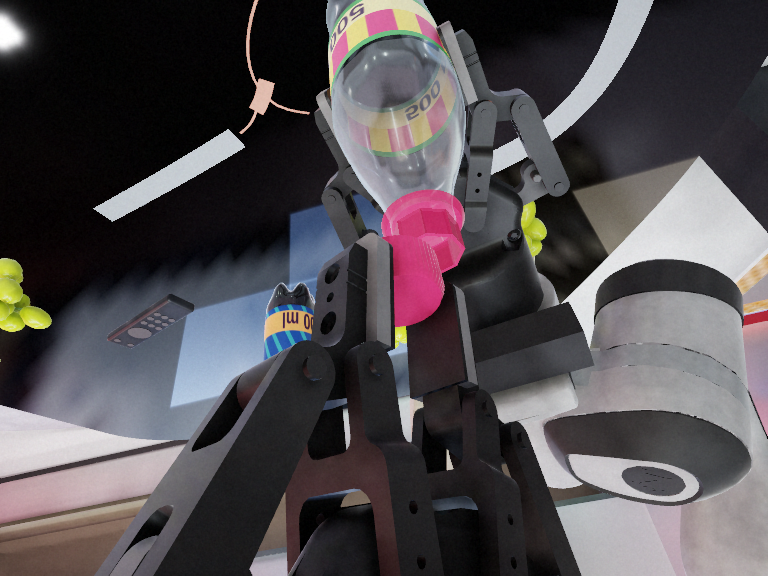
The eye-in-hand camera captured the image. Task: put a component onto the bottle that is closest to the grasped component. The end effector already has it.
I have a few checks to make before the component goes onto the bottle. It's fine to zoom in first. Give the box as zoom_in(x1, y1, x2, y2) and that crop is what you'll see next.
zoom_in(290, 150, 560, 420)
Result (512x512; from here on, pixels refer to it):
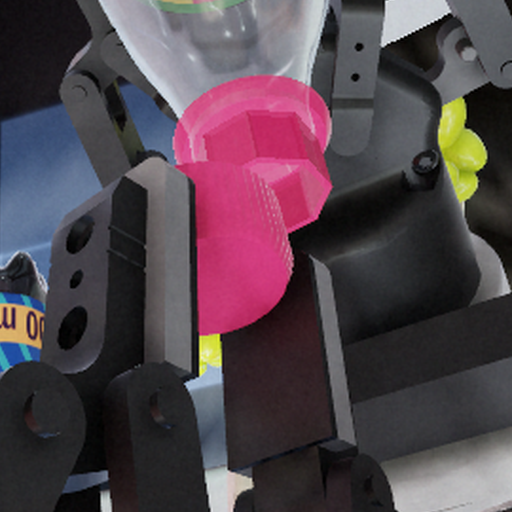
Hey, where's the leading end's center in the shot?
(197,222)
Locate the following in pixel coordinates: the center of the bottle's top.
(266,202)
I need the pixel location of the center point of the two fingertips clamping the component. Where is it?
(208,264)
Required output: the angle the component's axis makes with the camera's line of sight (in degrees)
47°
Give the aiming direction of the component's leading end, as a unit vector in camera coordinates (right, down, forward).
[-0.11, -0.76, 0.64]
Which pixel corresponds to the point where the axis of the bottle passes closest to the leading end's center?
(270,219)
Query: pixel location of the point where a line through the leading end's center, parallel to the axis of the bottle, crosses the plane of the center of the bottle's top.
(194,204)
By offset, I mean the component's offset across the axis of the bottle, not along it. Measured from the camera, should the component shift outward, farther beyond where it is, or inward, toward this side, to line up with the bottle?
Outward
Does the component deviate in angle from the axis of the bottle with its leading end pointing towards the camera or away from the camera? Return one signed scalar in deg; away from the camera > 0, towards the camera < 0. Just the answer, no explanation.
4
